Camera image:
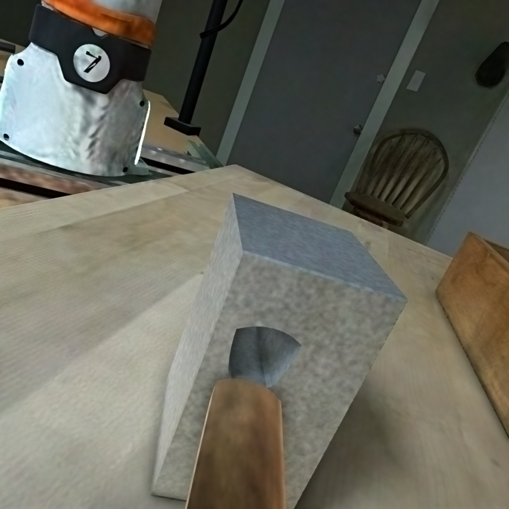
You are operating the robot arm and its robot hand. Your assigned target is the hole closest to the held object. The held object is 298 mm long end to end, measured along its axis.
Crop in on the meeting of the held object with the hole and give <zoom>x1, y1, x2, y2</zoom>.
<zoom>160, 300, 360, 500</zoom>
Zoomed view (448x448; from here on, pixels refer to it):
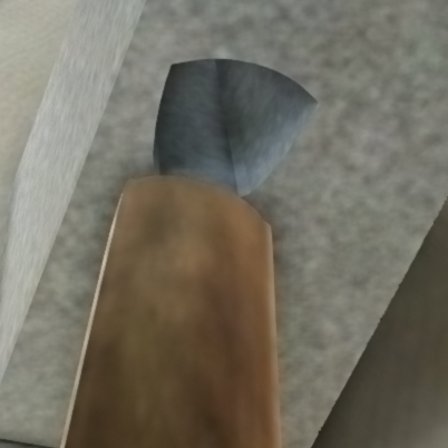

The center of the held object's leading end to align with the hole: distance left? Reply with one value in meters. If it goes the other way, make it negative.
-0.0054

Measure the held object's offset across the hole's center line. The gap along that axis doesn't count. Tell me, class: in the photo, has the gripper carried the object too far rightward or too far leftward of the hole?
It has carried it too far leftward.

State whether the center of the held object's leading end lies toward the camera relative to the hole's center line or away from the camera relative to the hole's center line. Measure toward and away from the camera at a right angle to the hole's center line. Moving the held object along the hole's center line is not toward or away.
Away

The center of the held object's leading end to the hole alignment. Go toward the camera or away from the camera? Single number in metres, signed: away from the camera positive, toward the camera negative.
-0.0019

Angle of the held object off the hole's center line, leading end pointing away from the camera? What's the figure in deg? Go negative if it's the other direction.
2.1

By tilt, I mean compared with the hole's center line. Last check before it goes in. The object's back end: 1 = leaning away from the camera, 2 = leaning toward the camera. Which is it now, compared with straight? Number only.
2

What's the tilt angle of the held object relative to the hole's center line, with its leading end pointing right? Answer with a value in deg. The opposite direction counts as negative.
7.7

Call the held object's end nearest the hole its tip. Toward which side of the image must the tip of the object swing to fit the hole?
Left

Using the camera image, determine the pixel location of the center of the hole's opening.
(226, 127)

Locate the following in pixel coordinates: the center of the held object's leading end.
(180, 240)

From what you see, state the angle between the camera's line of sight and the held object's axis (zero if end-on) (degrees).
41.1°

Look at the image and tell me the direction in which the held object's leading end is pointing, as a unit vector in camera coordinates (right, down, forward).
[0.05, -0.37, 0.93]

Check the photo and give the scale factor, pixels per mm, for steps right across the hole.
10.6

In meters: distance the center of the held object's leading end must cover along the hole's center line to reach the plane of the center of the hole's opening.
0.0118 m

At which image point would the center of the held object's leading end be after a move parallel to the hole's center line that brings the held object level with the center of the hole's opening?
(172, 152)

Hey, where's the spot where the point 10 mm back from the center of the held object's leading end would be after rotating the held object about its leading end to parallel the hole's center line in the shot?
(188, 335)
